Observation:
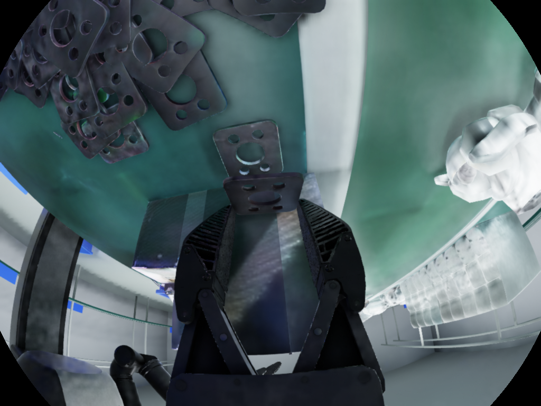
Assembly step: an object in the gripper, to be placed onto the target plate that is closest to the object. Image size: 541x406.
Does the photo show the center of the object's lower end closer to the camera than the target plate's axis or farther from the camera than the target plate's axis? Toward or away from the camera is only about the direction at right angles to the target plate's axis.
Farther
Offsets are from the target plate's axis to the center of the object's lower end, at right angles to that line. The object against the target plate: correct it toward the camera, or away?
toward the camera
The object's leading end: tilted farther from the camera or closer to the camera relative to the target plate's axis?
Closer
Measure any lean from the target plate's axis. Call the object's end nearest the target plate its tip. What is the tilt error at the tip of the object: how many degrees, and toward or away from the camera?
12.6° toward the camera
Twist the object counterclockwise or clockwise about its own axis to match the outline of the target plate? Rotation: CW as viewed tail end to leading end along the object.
Counterclockwise
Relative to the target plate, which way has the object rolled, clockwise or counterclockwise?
Clockwise
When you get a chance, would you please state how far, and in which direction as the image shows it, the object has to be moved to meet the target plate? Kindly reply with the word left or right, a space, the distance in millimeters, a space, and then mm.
left 9.7 mm
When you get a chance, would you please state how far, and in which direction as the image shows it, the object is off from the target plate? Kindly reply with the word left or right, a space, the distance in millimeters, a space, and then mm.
right 9.7 mm
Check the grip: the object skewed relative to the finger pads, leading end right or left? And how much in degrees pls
Hard to tell from this view: probably between 37.0° left and 19.0° right. I'd look again from closer, or from another side.
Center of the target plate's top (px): [250, 154]
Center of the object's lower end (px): [264, 195]
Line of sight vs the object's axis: 64.0°
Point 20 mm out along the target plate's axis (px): [250, 170]
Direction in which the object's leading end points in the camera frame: [-0.07, -0.91, 0.40]
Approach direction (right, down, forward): [-0.07, -0.80, 0.59]
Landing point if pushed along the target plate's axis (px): [261, 158]
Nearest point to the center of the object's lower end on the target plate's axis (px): [250, 191]
